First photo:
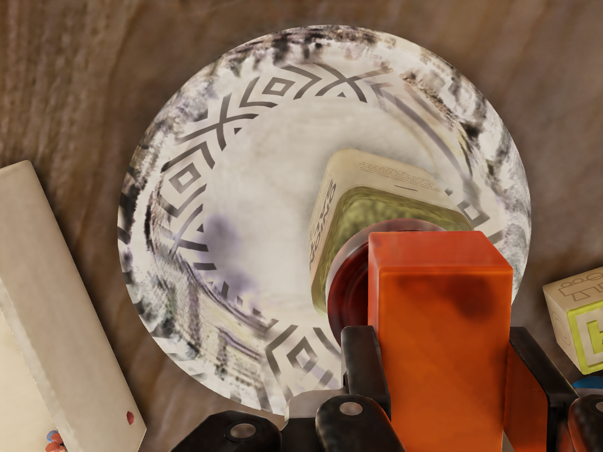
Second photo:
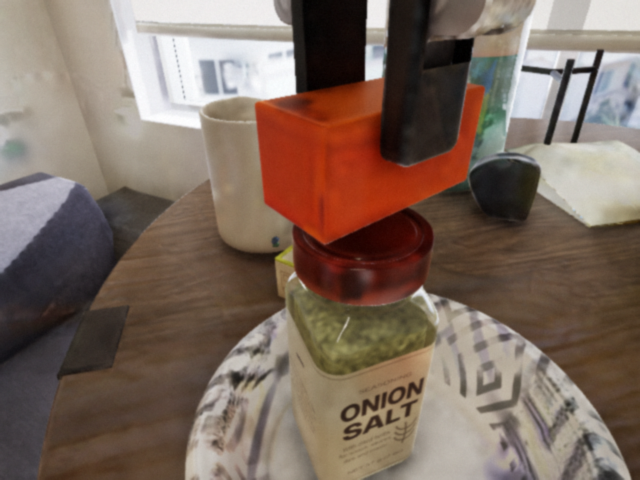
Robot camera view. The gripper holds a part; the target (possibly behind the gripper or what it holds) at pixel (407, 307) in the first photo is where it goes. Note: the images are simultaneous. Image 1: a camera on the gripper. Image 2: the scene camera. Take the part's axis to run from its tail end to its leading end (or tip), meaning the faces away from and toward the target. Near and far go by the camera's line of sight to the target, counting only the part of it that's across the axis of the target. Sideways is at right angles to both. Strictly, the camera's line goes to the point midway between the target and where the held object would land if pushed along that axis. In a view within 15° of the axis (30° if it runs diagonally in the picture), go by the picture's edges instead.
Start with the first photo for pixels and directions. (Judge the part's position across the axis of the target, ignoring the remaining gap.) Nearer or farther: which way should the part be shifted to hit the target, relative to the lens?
Nearer

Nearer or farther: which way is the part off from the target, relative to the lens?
Farther

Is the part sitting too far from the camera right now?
Yes

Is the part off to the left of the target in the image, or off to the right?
It's off to the right.

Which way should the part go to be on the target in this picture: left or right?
left
